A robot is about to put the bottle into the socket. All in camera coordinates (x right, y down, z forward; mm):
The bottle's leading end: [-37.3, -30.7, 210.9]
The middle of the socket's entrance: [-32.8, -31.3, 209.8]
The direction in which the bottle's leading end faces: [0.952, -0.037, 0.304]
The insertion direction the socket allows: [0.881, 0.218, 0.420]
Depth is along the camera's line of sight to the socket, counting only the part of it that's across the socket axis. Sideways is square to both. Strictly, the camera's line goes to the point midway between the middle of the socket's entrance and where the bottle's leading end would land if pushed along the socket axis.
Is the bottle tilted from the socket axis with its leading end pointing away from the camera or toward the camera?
Toward
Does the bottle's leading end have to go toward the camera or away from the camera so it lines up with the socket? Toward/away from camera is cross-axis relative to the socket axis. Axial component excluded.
Toward
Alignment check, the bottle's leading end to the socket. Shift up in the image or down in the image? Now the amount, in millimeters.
Up, 2.0 mm
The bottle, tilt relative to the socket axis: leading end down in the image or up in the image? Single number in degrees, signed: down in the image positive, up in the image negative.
-16
